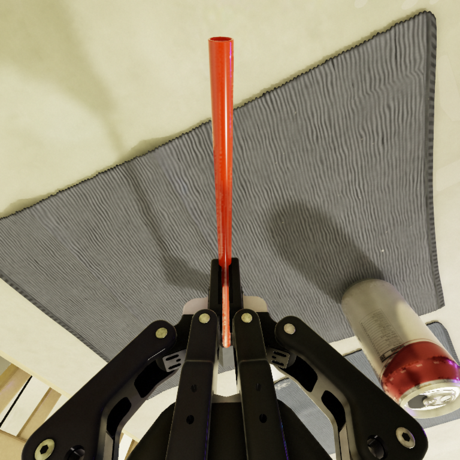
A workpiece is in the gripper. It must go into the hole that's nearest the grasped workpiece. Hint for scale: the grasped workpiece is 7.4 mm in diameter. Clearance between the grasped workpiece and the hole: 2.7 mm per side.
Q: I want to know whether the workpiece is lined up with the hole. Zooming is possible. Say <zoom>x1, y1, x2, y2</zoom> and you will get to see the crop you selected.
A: <zoom>180, 300, 280, 400</zoom>
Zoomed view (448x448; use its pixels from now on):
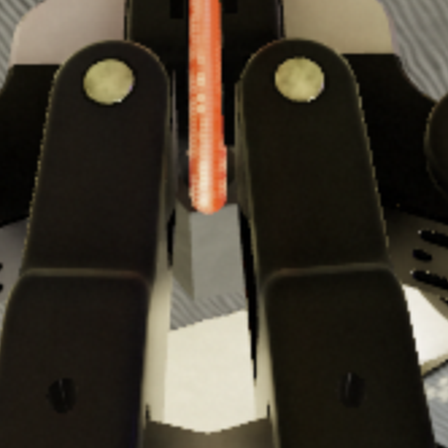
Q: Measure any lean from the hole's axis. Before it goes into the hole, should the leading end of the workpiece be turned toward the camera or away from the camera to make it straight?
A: toward
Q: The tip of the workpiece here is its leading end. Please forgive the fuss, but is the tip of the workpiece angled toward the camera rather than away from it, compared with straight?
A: No
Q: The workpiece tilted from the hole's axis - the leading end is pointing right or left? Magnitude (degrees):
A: 0 degrees
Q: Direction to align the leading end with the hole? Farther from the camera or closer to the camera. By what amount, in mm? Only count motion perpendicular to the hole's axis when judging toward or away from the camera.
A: 9.2 mm farther
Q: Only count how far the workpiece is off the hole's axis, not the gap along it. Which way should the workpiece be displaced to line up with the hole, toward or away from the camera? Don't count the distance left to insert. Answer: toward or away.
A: away
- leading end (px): (208,195)
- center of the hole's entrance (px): (208,166)
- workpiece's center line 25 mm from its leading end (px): (207,145)
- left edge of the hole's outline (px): (178,167)
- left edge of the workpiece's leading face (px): (190,195)
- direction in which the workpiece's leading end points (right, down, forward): [0.00, 0.70, 0.72]
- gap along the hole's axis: 3.4 mm
